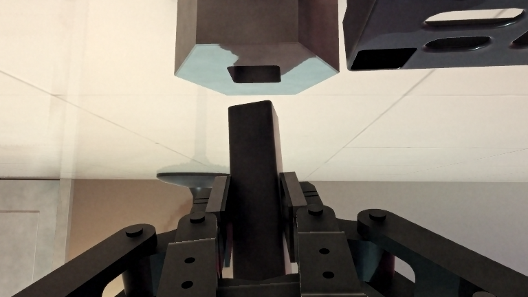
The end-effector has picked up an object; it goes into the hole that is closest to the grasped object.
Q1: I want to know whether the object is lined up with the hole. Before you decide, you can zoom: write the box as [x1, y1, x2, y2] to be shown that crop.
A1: [90, 17, 370, 297]
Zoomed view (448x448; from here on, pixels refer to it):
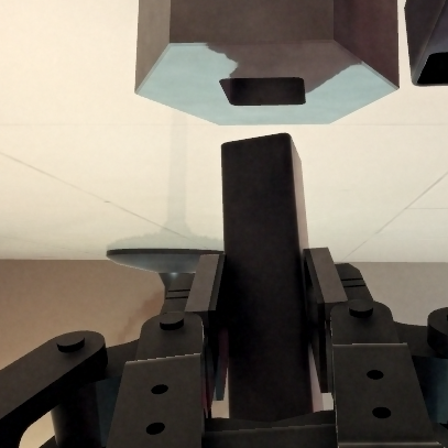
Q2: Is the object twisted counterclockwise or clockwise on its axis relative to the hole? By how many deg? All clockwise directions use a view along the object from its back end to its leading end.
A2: Counterclockwise, 8°
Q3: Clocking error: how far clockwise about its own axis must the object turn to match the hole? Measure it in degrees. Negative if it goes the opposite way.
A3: +8
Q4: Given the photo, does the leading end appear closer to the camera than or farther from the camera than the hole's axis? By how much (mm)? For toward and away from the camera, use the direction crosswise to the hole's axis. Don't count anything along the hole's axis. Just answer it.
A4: Closer, 5 mm
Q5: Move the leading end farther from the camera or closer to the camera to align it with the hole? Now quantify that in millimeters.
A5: Farther, 5 mm
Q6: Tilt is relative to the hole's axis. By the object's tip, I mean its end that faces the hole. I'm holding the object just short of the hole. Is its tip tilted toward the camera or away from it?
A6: Away from the camera.
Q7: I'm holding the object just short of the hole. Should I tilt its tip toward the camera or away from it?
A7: Toward the camera.
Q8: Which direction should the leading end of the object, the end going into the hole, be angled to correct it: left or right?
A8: right
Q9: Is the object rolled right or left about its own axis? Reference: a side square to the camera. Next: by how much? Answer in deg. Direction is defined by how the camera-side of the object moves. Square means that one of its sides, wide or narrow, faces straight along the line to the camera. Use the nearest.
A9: Left, 12°
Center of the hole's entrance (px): (264, 92)
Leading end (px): (262, 153)
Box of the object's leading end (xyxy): [218, 130, 302, 173]
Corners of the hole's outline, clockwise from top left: (217, 78), (303, 76), (306, 104), (231, 105)
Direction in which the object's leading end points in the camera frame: [-0.06, -0.92, 0.39]
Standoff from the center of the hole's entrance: 21 mm
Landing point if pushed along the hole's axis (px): (263, 87)
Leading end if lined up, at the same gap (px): (263, 157)
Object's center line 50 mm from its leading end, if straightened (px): (260, 318)
